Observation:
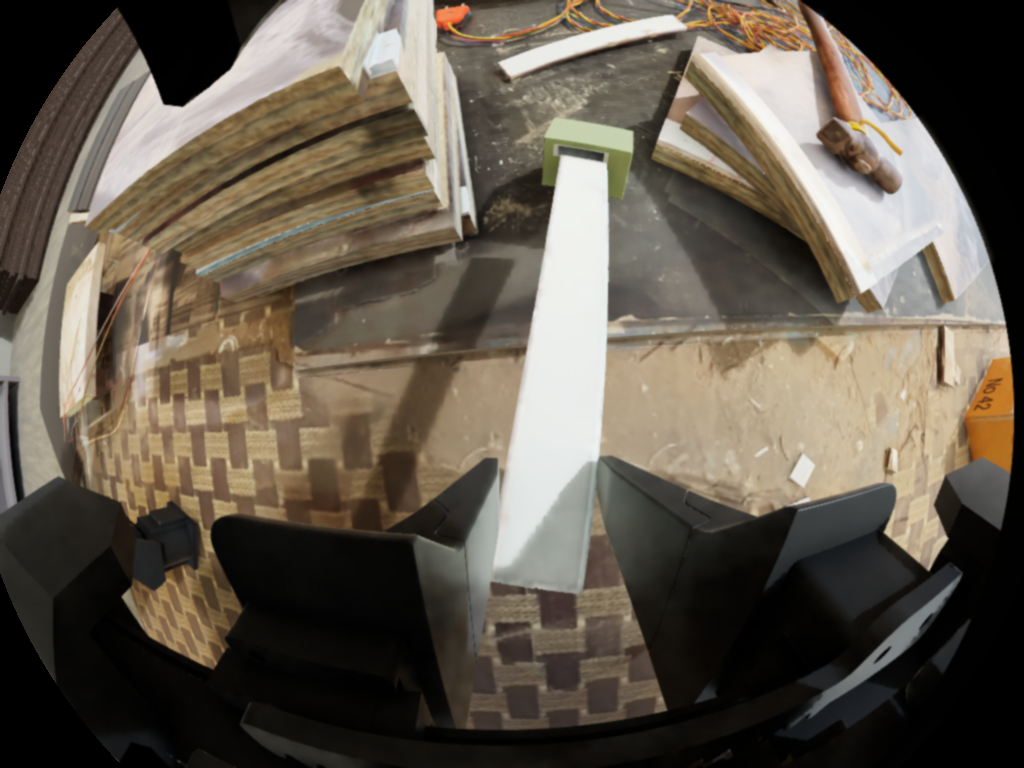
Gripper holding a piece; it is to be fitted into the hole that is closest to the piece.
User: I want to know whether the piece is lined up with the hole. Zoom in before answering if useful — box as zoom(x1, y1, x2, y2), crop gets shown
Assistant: zoom(490, 110, 670, 290)
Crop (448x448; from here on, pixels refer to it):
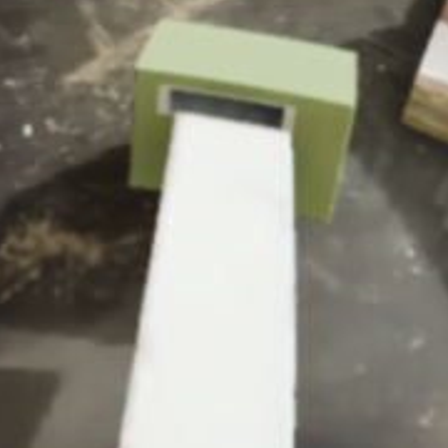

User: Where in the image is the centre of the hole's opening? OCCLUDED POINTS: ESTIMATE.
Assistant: (225, 109)

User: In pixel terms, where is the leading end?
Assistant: (231, 130)

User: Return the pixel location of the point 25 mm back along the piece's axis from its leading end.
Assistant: (228, 181)

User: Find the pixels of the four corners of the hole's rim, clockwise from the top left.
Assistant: (169, 88), (284, 107), (280, 131), (167, 112)

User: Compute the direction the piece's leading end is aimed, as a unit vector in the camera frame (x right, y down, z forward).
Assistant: [0.17, -0.88, 0.45]

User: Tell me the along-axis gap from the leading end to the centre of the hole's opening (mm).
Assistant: 11.7 mm

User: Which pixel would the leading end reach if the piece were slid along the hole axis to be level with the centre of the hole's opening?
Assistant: (237, 111)

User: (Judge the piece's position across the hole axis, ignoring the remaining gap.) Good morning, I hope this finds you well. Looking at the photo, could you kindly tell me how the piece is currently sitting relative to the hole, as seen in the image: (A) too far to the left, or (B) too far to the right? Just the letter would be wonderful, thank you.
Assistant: B

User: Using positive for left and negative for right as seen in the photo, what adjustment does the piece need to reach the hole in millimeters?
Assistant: +2.8 mm

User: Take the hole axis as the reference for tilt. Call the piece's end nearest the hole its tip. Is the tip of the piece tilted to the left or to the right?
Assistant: The tip is tilted to the left.

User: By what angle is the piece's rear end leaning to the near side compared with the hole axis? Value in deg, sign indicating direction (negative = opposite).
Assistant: 0

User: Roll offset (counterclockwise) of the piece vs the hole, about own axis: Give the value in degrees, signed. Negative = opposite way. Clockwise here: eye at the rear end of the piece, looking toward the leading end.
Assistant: -3

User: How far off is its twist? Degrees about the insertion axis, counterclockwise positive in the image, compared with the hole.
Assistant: -3
